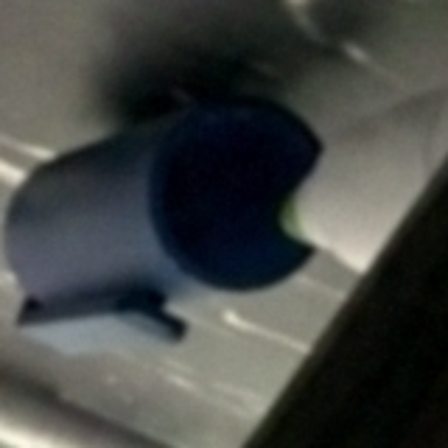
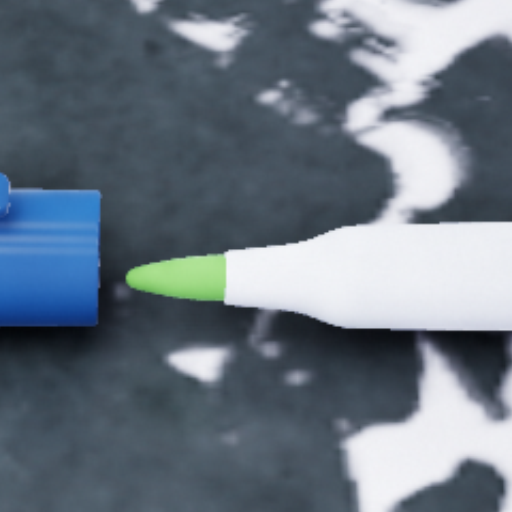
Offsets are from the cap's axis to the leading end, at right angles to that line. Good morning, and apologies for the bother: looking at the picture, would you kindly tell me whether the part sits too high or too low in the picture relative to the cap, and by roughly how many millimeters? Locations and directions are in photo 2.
Too low, by 1.6 mm
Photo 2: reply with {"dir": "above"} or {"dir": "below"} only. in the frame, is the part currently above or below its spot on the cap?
{"dir": "below"}
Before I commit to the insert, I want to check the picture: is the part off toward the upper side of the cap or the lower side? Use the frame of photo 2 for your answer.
It's off toward the lower side in the picture.
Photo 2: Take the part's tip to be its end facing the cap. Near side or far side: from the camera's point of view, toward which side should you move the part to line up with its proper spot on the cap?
Far side
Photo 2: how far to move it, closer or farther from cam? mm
farther, 2.1 mm
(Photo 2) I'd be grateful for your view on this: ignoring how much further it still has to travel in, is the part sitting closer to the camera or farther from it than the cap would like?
closer
